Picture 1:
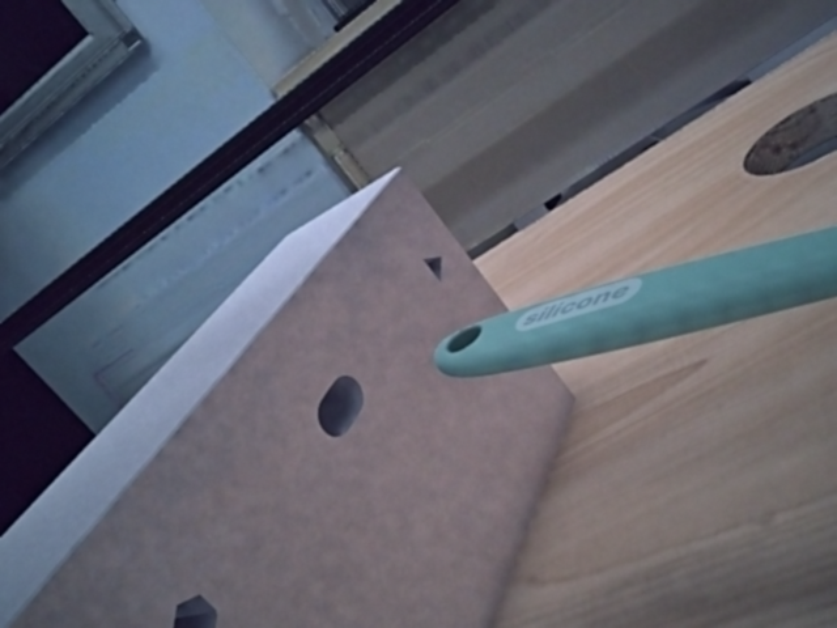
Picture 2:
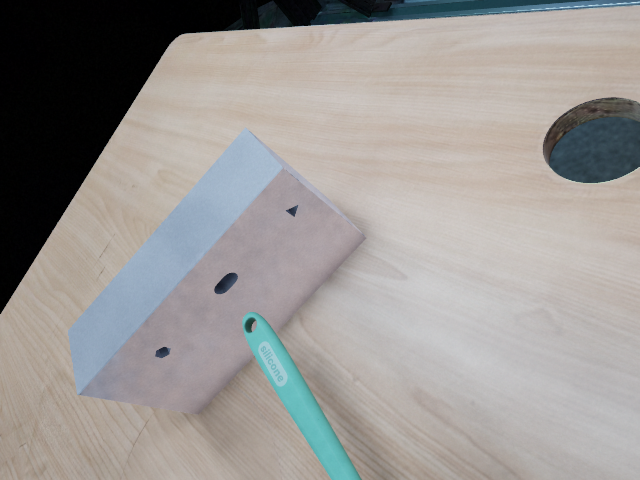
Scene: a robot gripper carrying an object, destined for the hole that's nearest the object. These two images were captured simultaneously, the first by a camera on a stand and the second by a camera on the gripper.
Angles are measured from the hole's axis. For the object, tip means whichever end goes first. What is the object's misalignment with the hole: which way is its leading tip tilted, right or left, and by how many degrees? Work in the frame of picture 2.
Left, 2 degrees

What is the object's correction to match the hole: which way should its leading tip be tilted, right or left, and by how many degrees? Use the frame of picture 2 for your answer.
Right, 2 degrees

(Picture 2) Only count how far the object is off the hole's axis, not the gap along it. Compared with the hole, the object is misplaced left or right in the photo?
Right

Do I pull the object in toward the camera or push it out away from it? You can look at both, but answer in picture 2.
Push it out away from the camera, 2 mm.

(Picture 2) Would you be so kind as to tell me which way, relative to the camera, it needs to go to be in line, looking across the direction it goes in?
Away from the camera

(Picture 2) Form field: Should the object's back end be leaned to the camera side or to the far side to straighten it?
The back end should be leaned 6° to the camera side.

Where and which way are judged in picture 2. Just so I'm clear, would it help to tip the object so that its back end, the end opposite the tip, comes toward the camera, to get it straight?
Yes

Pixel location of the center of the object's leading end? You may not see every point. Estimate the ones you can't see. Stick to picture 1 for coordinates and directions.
(439, 358)

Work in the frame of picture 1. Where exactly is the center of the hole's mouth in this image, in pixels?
(341, 405)

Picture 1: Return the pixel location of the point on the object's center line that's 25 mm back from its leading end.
(549, 331)

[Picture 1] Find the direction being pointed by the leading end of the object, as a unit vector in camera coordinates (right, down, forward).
[-0.76, 0.22, 0.61]

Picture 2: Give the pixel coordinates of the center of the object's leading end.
(247, 314)

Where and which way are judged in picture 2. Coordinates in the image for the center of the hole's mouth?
(226, 283)

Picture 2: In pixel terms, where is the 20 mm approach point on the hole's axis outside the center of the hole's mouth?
(239, 307)

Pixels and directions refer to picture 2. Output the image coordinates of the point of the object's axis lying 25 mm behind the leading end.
(269, 352)

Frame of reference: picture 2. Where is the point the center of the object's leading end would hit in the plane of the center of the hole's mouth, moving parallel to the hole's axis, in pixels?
(228, 279)

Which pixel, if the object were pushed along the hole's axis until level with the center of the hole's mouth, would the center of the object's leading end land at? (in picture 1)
(343, 395)

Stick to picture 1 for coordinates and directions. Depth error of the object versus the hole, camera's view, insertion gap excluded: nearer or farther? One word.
farther
